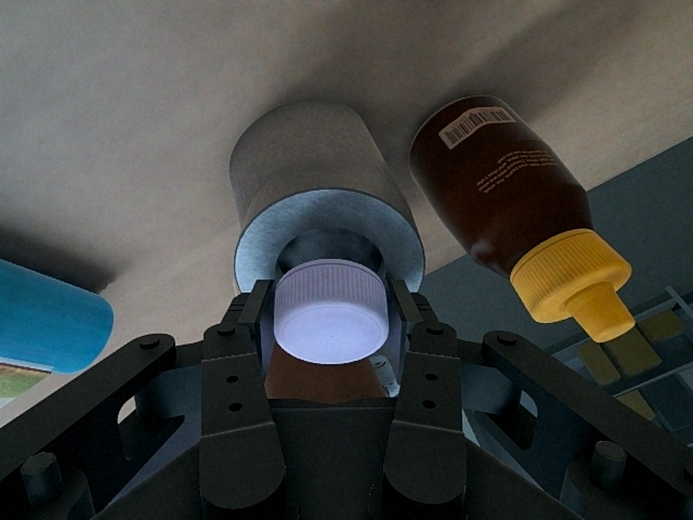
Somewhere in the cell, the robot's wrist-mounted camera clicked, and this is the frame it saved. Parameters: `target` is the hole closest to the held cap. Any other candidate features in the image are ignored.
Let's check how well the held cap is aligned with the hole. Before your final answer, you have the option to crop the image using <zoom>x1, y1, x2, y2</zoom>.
<zoom>230, 150, 430, 350</zoom>
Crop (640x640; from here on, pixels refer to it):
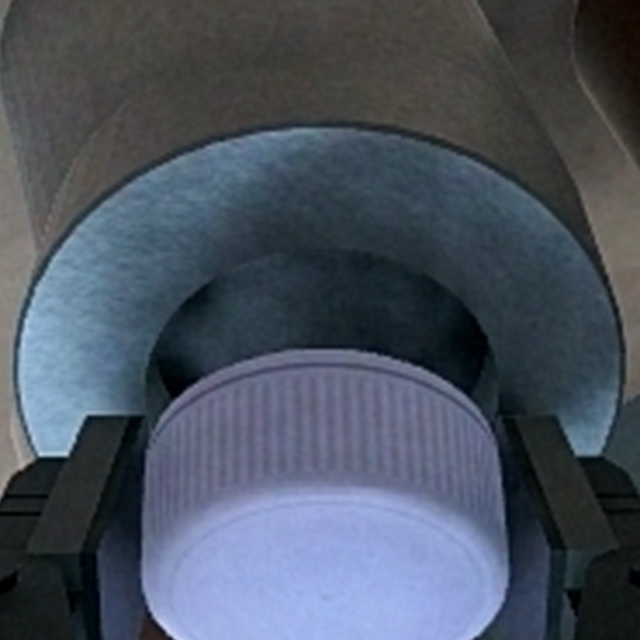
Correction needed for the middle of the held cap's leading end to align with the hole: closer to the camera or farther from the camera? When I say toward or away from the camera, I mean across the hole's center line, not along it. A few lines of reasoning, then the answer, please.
Leading end at (322, 462), hole at (322, 399)
Gap along the axis ≈ 6.3 mm
Pushed straight in, it lands at (322, 428)
Its miss has a component of 29.4 px farther from the camera
Scale that way ≈ 6.44 px/mm
Offset = 29.4 / 6.44 = 4.6 mm
Answer: closer
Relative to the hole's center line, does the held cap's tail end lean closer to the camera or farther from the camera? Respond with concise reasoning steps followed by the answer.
If it were straight, the held cap would be seen about 40° from end-on
It's seen about 51° from end-on
Its tail end leans 51 - 40 = 11° farther from the camera, so its leading end points closer to the camera
Answer: farther
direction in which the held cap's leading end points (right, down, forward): [-0.03, -0.73, 0.69]
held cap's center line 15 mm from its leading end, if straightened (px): (324, 550)
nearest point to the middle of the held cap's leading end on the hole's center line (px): (323, 432)
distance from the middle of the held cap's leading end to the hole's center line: 4.6 mm
